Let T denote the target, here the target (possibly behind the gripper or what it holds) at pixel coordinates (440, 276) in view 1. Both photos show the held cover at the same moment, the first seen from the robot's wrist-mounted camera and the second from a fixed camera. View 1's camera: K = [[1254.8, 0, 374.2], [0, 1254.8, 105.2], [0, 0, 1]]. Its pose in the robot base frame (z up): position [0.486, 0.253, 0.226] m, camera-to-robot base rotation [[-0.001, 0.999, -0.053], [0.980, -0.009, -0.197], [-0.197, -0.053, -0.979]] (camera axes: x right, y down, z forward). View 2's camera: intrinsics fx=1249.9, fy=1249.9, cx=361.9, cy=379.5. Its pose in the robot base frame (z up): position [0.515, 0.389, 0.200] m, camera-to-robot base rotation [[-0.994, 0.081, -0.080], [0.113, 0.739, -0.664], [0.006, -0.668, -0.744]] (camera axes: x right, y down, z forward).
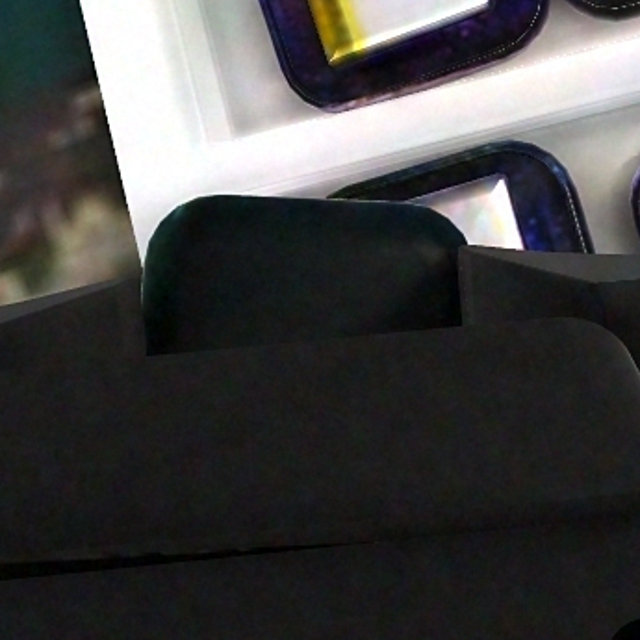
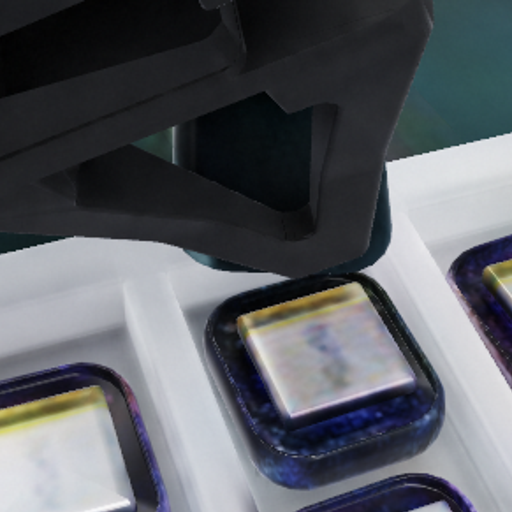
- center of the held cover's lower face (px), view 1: (306, 338)
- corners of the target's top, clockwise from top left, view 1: (332, 221), (503, 171), (552, 334), (377, 381)
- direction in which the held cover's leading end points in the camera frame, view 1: [-0.02, 0.15, 0.99]
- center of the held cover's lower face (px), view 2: (281, 168)
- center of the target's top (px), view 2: (324, 344)
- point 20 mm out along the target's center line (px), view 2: (322, 267)
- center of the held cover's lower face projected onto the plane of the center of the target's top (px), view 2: (288, 296)
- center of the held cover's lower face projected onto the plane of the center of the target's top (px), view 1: (356, 312)
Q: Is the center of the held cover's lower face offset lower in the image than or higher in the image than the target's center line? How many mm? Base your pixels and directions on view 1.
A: 6 mm lower
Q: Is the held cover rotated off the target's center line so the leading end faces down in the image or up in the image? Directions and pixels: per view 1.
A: down
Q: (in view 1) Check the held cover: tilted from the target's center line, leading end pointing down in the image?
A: yes
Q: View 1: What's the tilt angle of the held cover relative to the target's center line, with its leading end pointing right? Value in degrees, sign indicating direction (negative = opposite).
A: -12
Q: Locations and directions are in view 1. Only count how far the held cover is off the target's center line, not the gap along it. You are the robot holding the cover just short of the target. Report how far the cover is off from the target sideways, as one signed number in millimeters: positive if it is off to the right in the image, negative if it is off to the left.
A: -14 mm
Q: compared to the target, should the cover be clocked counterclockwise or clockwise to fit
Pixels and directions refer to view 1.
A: counterclockwise
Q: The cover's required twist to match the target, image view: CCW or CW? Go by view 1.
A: CCW
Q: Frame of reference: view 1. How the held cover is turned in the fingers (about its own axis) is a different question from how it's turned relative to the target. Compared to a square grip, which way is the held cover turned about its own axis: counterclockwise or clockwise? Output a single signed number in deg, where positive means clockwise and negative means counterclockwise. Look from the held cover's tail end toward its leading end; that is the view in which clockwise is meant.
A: +8
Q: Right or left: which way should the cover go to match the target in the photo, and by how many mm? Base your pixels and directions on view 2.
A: Right, 7 mm
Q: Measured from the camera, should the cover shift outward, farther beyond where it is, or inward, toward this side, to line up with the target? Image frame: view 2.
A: Inward
